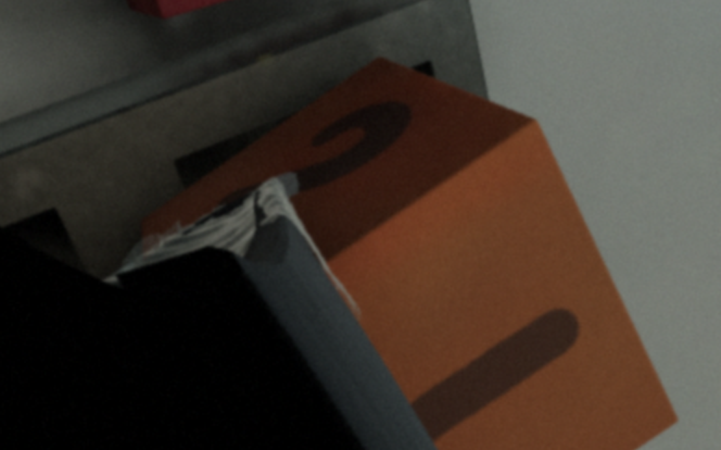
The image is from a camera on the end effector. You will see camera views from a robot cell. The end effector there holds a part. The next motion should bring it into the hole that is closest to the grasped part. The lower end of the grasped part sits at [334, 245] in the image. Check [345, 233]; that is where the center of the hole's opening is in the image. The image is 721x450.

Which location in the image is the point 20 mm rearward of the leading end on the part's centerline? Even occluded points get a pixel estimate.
[367, 294]

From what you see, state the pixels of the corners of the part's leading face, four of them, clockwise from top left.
[139, 218], [379, 53], [500, 268], [295, 407]

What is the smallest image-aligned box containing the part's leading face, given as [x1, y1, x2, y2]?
[139, 53, 500, 407]

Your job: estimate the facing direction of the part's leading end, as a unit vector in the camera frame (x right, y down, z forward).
[-0.22, -0.35, 0.91]

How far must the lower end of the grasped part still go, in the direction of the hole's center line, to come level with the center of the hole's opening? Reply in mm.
6 mm

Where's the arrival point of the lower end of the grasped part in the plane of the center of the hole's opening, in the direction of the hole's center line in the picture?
[322, 234]

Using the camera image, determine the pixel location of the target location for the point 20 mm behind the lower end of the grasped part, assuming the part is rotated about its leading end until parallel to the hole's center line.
[378, 288]

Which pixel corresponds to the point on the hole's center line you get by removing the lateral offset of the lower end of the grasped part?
[357, 244]

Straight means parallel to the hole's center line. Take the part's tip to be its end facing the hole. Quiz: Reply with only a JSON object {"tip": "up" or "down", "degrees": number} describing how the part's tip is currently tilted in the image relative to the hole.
{"tip": "up", "degrees": 3}

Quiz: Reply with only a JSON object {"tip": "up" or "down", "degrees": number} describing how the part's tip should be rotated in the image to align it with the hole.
{"tip": "down", "degrees": 3}

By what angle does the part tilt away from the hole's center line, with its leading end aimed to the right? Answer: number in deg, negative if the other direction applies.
5

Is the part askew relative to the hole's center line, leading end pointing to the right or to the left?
right

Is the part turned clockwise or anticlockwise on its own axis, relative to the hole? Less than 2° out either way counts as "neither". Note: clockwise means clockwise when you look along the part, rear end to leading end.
anticlockwise

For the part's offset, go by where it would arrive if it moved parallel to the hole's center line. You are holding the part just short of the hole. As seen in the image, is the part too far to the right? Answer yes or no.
No

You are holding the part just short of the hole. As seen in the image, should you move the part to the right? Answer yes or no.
Yes
